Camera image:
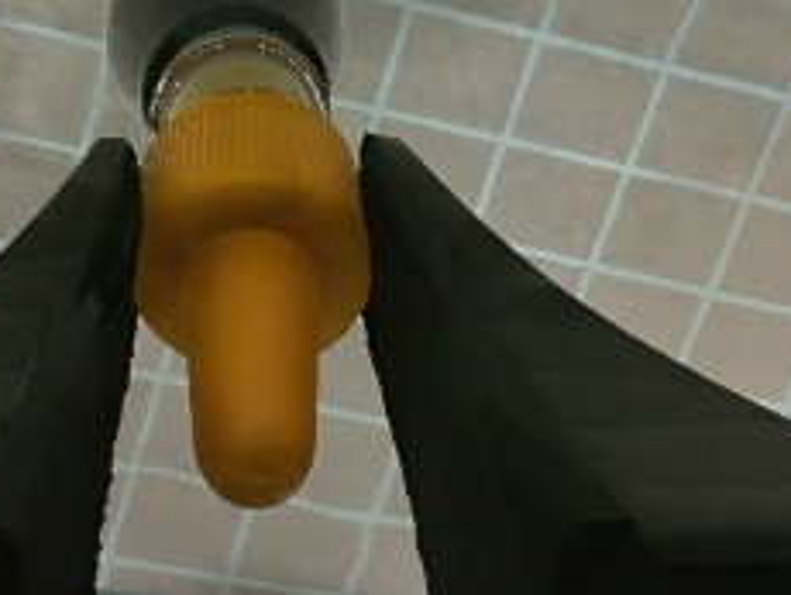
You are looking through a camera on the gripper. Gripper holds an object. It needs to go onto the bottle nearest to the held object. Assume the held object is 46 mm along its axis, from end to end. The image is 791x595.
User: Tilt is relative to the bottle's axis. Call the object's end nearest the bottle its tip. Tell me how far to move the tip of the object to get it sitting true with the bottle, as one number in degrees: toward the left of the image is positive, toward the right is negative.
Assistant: 4°

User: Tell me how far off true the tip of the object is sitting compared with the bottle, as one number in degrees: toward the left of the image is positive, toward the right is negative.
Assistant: -4°

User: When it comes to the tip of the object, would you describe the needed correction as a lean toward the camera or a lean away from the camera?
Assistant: Away

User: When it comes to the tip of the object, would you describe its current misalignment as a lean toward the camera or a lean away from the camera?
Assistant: Toward

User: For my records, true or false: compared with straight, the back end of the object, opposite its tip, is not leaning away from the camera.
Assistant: False
